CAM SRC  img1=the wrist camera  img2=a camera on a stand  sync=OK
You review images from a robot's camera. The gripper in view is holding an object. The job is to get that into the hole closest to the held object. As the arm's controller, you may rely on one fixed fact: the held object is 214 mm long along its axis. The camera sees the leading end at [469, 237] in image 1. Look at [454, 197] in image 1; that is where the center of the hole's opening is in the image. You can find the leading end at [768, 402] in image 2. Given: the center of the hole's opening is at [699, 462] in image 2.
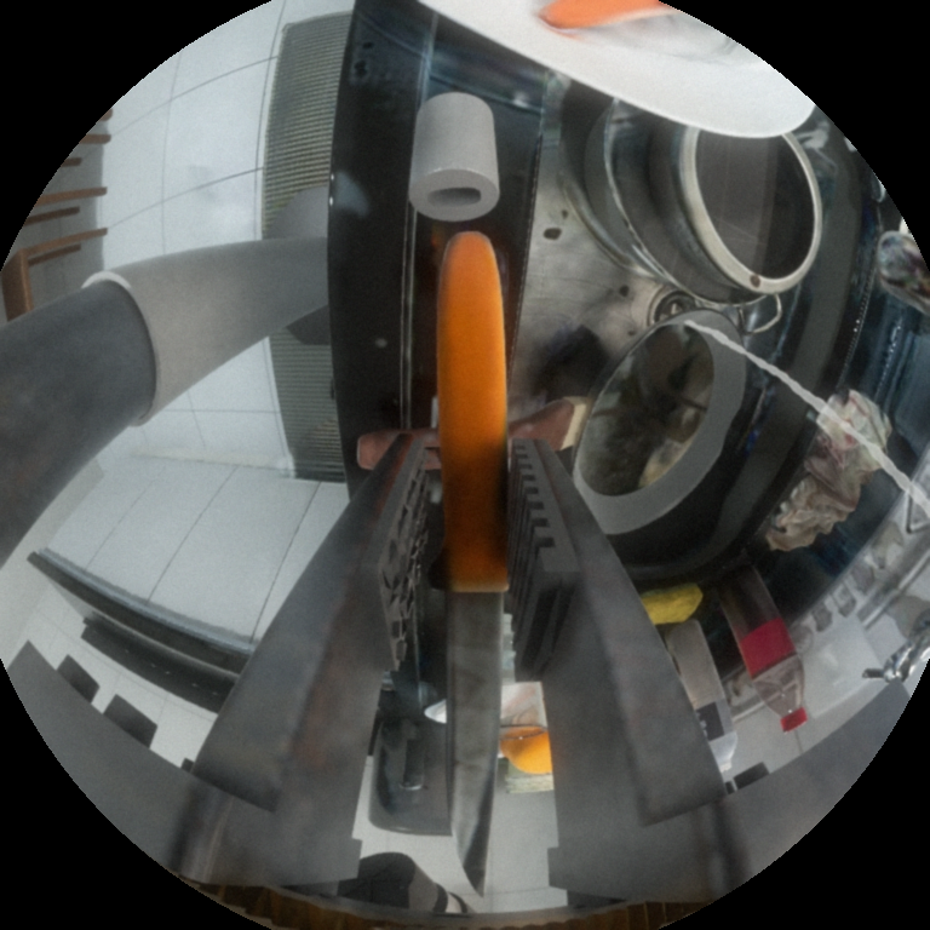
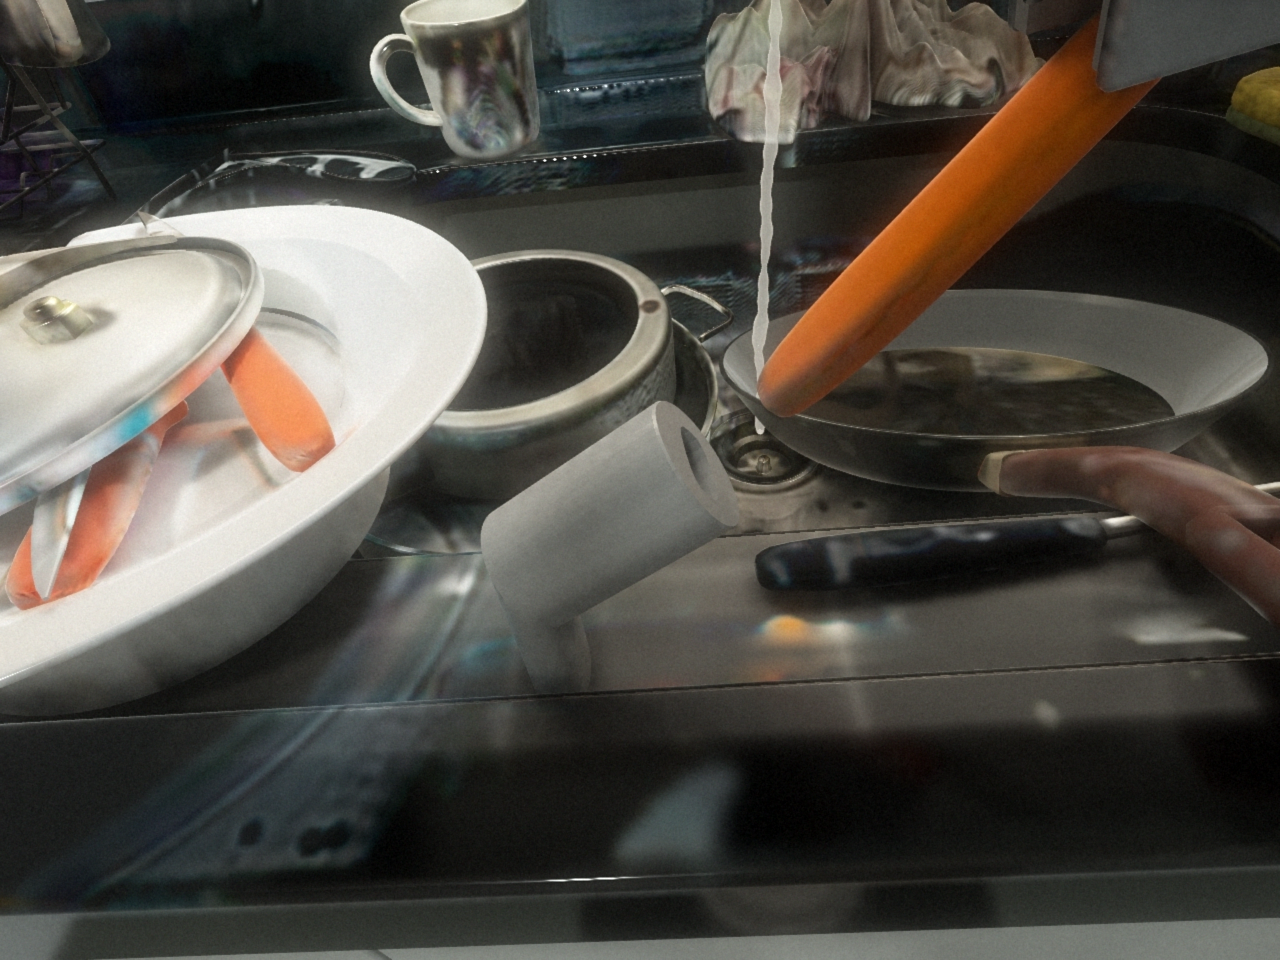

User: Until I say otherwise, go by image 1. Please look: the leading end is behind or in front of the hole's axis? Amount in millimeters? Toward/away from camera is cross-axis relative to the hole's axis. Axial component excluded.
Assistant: Behind, 0.2 mm
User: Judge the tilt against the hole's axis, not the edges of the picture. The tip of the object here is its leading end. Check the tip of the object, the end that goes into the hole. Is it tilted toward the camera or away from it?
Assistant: Away from it
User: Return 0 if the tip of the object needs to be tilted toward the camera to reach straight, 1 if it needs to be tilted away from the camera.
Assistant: 0
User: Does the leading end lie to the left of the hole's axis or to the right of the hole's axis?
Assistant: Right
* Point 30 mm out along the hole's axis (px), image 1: [454, 270]
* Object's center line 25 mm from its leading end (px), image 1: [470, 294]
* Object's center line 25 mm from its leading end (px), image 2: [862, 308]
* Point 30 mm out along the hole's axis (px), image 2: [830, 381]
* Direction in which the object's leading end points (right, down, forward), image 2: [-0.59, 0.62, 0.51]
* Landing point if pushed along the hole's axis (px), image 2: [696, 447]
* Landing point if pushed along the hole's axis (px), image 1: [468, 197]
